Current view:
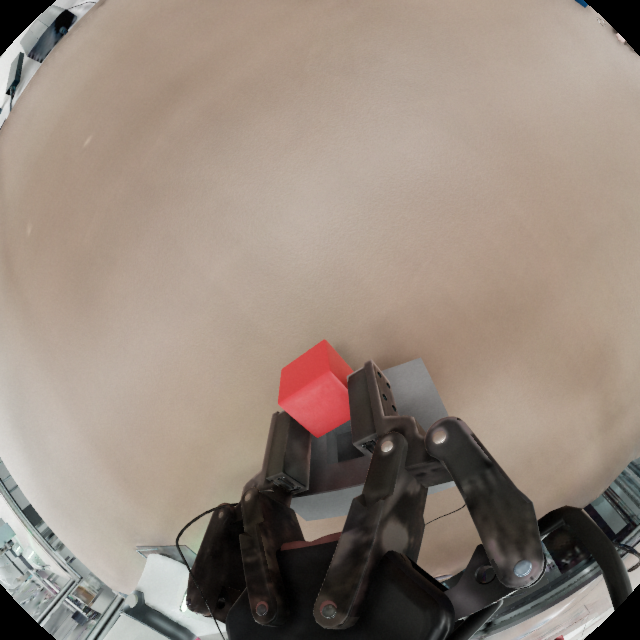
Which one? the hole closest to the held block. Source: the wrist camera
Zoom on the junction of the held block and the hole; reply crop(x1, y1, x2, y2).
crop(250, 330, 420, 500)
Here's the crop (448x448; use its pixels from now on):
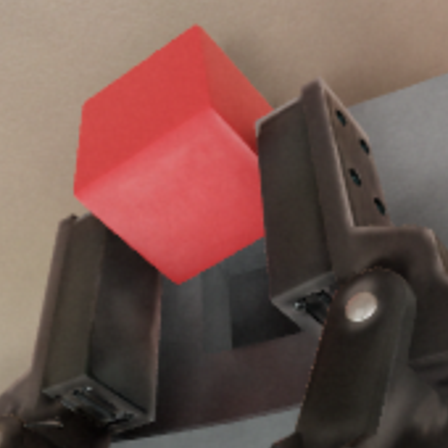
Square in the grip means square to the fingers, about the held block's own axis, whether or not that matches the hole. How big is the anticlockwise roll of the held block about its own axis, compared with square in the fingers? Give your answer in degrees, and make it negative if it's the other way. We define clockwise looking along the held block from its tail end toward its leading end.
6
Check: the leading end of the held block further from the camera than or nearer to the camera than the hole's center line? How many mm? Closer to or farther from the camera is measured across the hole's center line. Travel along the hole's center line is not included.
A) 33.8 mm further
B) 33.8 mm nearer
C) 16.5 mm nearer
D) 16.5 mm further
D
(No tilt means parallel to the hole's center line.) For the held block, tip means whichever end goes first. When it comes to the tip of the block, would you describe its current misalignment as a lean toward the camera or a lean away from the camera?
Toward
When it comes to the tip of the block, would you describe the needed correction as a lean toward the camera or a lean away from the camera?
Away
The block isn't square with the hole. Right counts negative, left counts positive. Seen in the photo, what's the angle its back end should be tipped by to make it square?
-15°
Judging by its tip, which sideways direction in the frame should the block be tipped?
Left
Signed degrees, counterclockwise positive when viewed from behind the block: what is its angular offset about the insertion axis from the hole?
+5
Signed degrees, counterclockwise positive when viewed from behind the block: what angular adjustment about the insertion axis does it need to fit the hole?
-5
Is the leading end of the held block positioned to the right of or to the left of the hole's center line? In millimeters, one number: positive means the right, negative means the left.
-2.6
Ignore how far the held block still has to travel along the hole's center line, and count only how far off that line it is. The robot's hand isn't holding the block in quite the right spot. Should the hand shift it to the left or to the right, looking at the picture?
It should shift it to the right.
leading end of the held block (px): [233, 200]
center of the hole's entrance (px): [280, 267]
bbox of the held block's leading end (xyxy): [170, 118, 310, 288]
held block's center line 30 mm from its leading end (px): [151, 118]
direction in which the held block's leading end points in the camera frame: [0.61, 0.72, 0.34]
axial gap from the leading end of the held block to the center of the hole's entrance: 9.9 mm
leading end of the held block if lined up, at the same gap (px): [267, 241]
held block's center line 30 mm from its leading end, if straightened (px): [186, 106]
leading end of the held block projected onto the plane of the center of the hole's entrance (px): [246, 226]
